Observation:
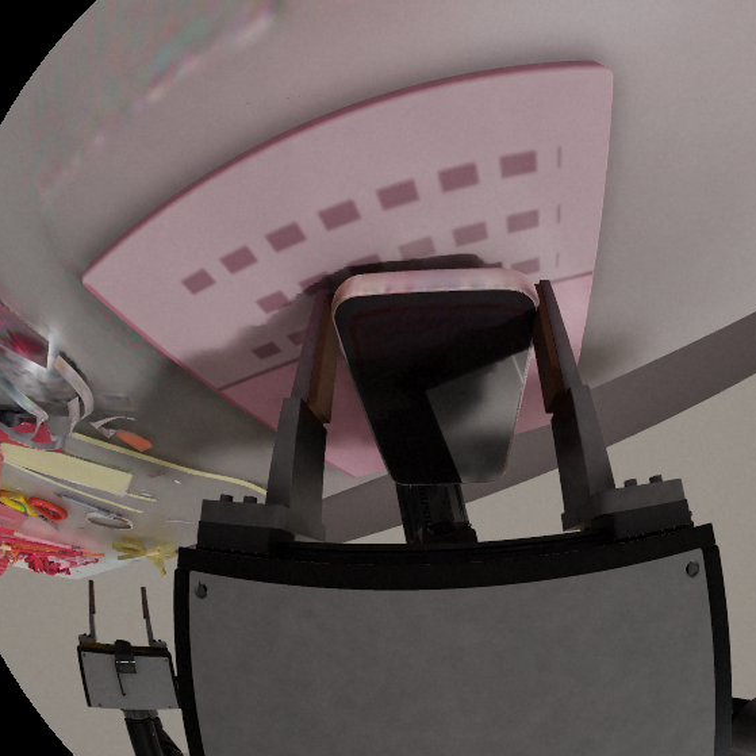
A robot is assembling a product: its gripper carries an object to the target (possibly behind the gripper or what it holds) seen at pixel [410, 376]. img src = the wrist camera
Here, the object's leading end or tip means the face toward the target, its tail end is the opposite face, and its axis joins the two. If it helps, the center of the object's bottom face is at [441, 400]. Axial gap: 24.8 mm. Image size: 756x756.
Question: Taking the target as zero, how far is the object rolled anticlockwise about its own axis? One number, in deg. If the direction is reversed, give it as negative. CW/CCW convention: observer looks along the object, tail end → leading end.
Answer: -11
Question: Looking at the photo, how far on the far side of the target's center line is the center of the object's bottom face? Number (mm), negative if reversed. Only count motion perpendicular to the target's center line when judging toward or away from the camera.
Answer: -10.5
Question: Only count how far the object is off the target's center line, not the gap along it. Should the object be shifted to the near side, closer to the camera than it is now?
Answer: No
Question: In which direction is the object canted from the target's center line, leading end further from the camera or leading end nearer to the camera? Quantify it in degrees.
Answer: further, 8°
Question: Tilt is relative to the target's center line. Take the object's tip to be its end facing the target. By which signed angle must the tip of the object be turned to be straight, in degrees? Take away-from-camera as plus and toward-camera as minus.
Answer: -8°
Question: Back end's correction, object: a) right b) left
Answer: a
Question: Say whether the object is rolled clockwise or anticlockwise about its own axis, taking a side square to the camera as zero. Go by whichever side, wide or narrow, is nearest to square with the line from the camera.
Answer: anticlockwise
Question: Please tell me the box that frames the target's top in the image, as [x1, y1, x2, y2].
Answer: [76, 65, 616, 478]
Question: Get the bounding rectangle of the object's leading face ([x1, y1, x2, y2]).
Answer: [330, 266, 537, 469]
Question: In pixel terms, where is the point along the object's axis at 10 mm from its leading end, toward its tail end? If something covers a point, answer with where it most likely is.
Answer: [442, 416]
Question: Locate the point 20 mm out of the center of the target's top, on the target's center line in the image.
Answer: [416, 407]
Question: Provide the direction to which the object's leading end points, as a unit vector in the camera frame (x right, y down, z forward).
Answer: [-0.07, -0.80, 0.60]
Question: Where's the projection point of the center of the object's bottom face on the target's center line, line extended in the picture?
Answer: [417, 414]
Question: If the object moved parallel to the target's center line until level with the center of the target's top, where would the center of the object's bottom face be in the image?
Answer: [433, 361]
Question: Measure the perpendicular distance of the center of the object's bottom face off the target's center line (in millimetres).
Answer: 17.5 mm
